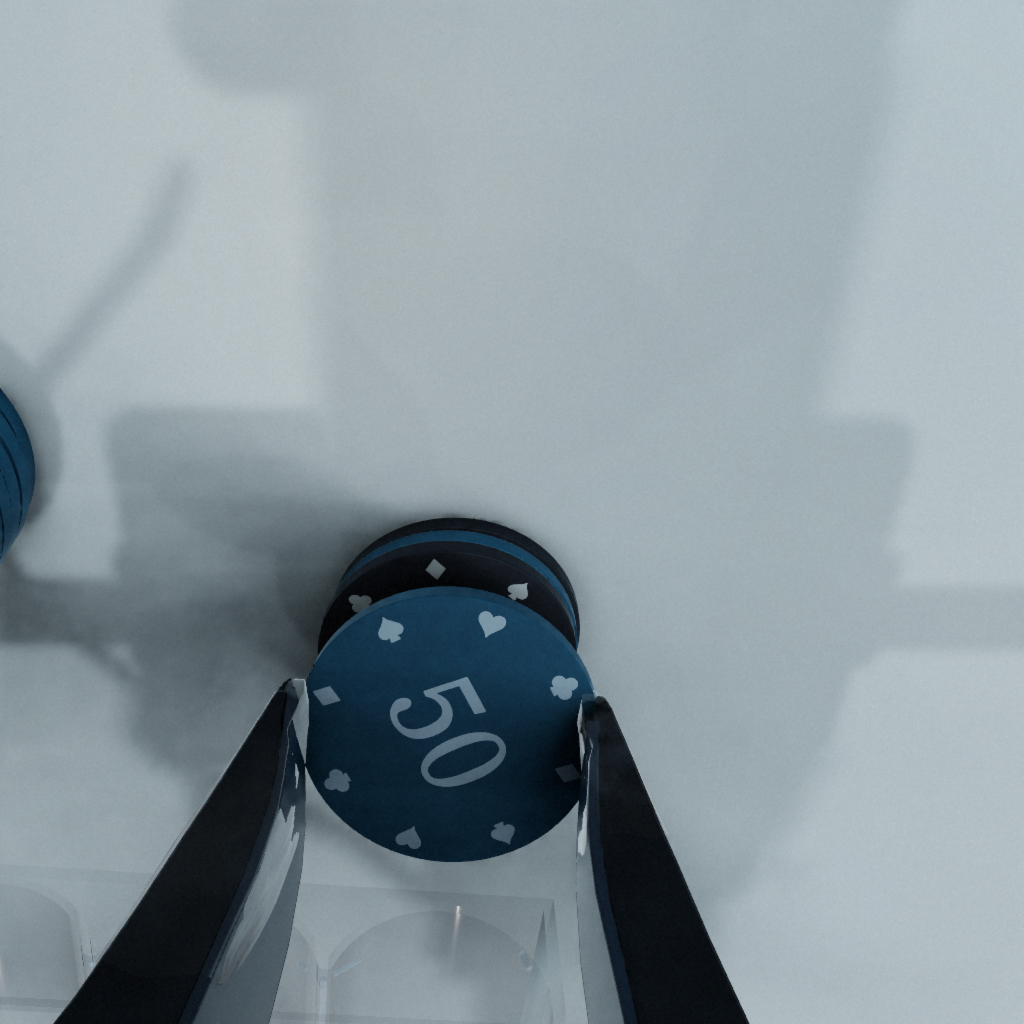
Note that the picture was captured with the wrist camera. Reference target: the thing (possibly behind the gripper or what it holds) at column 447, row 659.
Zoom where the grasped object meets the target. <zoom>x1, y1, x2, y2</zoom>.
<zoom>130, 350, 750, 970</zoom>
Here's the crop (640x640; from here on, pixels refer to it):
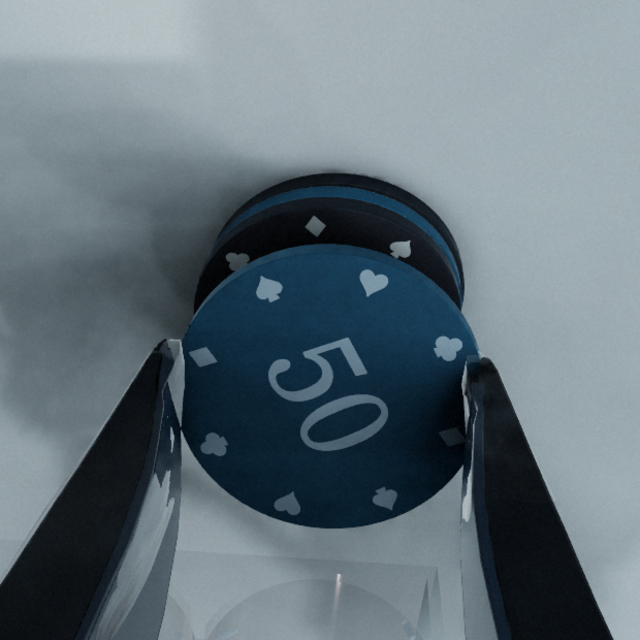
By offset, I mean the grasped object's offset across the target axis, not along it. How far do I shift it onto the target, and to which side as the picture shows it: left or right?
0.7 mm to the left
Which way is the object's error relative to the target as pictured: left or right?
Right
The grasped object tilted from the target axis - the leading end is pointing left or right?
right
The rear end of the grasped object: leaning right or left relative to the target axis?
left
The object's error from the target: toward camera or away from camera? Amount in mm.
Toward camera, 5.3 mm.
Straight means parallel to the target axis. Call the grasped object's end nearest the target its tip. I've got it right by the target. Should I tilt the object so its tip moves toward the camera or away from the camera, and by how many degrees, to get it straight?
Tip toward the camera, 12°
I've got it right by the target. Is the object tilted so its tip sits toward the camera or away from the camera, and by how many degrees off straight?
Tip away from the camera, 12°
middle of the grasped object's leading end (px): [330, 385]
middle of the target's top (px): [328, 319]
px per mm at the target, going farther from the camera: 5.5
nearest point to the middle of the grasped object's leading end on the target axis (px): [323, 416]
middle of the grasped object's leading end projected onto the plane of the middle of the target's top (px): [334, 290]
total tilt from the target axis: 13 degrees
